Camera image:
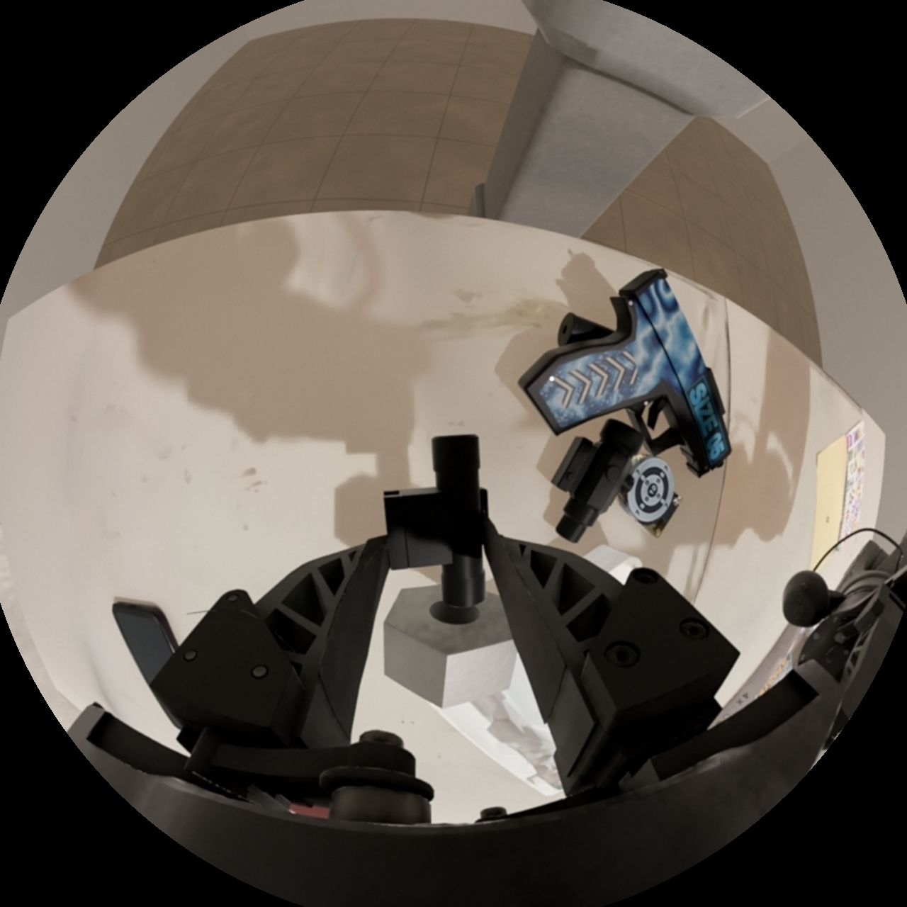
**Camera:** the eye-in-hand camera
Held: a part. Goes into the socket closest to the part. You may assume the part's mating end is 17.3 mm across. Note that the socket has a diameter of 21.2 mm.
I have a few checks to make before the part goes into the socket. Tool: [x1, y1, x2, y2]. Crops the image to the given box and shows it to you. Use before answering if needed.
[350, 460, 590, 700]
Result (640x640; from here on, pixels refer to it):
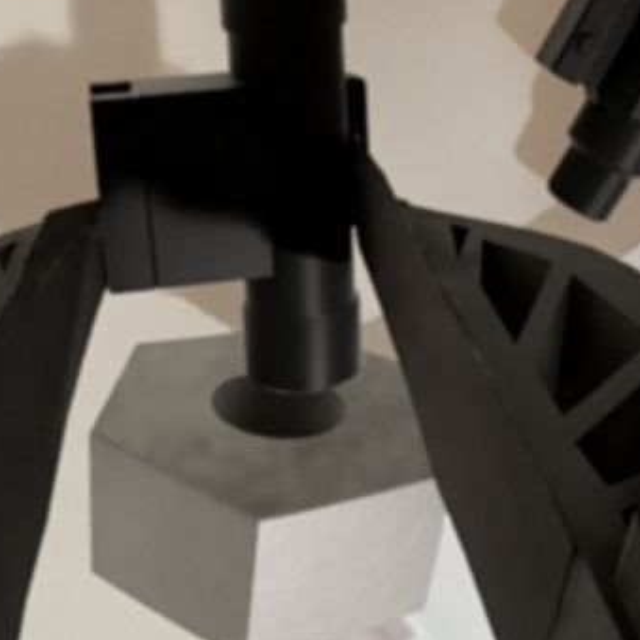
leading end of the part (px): (304, 370)
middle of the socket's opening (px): (278, 403)
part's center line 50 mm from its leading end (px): (285, 37)
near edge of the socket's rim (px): (274, 439)
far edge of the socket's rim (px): (282, 372)
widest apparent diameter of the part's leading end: 117 px
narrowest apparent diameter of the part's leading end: 53 px
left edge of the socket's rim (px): (211, 396)
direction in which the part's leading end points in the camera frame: [0.06, 1.00, 0.04]
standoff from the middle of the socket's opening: 9.2 mm
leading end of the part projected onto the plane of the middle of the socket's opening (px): (299, 420)
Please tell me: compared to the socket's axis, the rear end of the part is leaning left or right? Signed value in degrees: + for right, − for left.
-8
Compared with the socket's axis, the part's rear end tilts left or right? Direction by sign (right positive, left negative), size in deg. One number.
-8
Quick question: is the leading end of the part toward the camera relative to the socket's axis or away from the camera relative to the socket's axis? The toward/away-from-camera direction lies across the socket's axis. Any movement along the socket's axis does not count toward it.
toward
